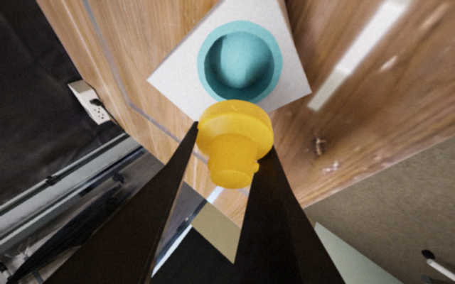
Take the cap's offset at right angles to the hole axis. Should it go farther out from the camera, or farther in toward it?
Farther in toward the camera, 17.0 mm.

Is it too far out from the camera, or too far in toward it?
Too far out from the camera, 17.0 mm.

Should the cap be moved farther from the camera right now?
No
